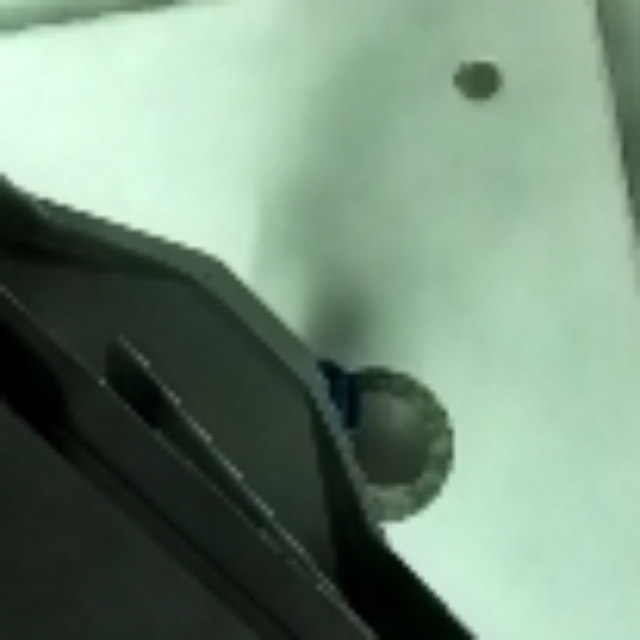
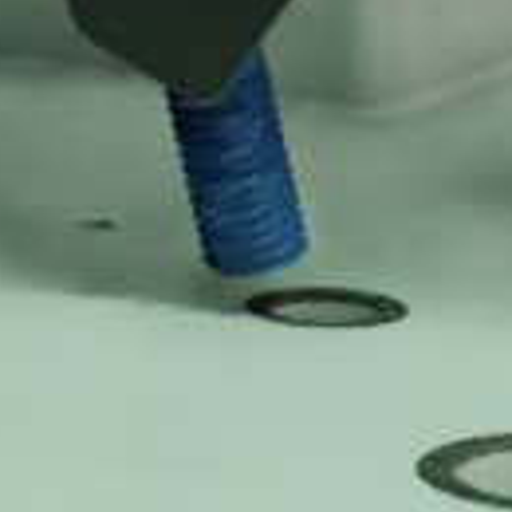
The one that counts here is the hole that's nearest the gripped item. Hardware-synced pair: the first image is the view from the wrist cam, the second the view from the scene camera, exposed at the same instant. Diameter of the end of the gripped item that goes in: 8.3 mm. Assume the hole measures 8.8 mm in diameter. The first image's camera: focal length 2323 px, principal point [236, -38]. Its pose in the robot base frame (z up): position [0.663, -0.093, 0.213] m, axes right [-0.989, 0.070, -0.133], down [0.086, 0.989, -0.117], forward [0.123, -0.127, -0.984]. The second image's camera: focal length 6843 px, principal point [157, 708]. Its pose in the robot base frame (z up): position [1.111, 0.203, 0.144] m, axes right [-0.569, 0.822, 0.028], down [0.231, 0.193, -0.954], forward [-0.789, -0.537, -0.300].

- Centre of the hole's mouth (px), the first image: [377, 446]
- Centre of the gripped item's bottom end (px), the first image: [316, 408]
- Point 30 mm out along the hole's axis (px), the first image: [346, 483]
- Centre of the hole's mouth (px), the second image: [326, 307]
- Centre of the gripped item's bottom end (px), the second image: [257, 254]
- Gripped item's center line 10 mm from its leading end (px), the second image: [228, 140]
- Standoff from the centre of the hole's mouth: 4.4 mm
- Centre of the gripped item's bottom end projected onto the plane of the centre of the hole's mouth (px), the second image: [255, 310]
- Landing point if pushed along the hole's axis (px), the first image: [321, 404]

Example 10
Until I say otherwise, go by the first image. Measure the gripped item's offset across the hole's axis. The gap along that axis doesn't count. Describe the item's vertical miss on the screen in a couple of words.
Too far up

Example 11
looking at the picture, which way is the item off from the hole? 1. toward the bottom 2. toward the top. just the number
2

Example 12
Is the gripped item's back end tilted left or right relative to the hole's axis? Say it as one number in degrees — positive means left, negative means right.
19

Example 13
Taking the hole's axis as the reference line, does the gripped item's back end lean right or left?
Left

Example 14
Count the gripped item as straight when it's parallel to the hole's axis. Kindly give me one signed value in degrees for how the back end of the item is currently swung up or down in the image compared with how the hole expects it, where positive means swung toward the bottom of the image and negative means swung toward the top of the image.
-3°

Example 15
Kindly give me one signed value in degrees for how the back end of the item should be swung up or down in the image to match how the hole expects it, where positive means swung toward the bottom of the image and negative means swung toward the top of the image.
+3°

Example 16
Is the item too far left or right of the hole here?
left
